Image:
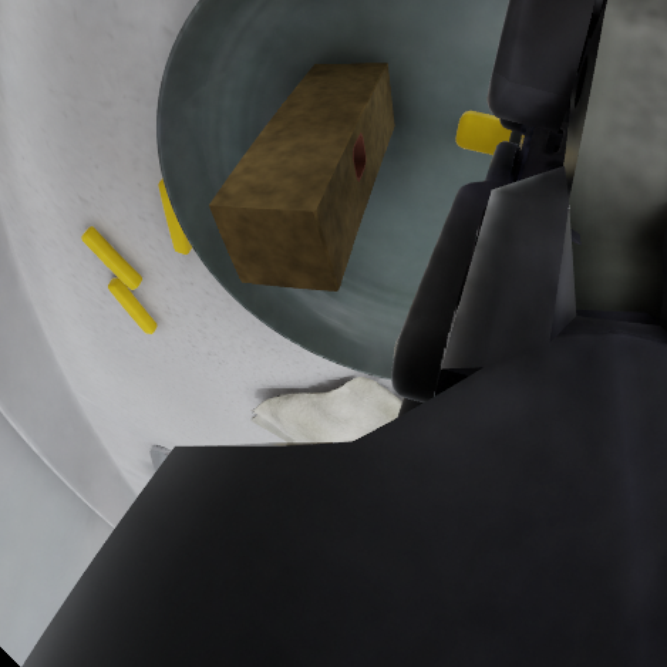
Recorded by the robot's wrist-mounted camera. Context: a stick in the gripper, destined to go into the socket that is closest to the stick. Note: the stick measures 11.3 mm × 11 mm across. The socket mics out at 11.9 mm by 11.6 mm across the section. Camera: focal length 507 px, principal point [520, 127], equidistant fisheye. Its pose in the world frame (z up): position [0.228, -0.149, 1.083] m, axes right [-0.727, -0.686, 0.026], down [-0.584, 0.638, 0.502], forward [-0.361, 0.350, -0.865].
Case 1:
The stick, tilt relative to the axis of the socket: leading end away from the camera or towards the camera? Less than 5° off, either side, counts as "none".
none
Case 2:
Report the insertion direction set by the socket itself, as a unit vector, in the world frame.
[0.74, 0.67, 0.00]
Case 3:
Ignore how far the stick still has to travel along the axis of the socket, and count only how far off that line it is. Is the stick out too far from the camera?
No
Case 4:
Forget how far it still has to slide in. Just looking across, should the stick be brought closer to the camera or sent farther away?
farther away
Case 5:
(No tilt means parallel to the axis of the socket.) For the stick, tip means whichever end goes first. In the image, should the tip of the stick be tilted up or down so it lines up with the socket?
down
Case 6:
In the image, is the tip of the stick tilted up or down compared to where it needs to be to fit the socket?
up
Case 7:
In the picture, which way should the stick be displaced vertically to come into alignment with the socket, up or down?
Down
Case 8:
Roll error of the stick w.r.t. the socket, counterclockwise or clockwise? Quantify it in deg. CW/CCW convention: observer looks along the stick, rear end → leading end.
clockwise, 19°
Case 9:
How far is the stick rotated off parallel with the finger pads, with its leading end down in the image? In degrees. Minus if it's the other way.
0
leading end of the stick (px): [458, 127]
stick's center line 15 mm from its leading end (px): [505, 137]
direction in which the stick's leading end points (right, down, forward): [-0.97, -0.22, -0.04]
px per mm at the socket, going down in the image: 3.1
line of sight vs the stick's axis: 85°
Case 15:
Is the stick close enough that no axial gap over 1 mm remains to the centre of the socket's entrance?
no
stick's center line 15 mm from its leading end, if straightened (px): [507, 127]
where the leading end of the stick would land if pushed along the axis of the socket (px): [356, 126]
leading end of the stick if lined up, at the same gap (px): [459, 157]
